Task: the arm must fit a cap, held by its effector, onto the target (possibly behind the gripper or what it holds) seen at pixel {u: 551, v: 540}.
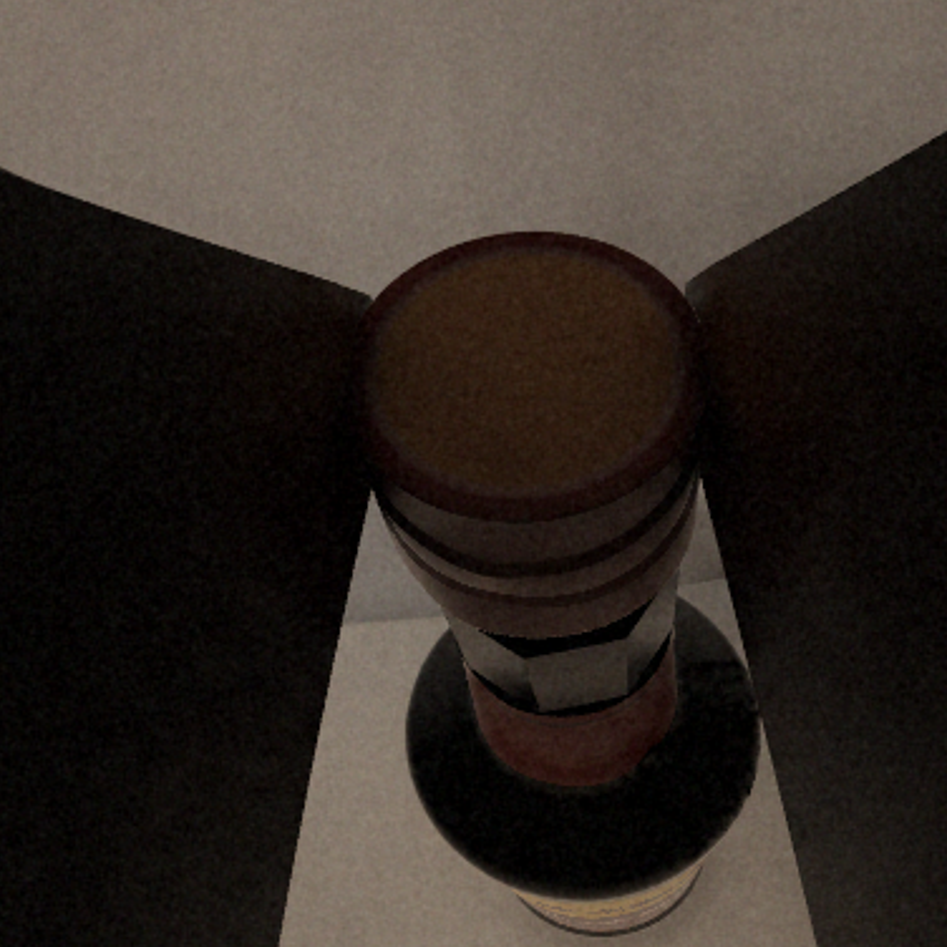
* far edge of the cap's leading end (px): [524, 385]
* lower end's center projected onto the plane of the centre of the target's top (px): [545, 520]
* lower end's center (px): [542, 504]
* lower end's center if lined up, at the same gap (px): [549, 525]
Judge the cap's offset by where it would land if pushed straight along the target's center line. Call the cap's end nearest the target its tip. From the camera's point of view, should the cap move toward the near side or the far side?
Toward the near side.
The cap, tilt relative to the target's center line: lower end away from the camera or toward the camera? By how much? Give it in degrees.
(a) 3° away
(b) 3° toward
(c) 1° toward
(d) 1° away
b
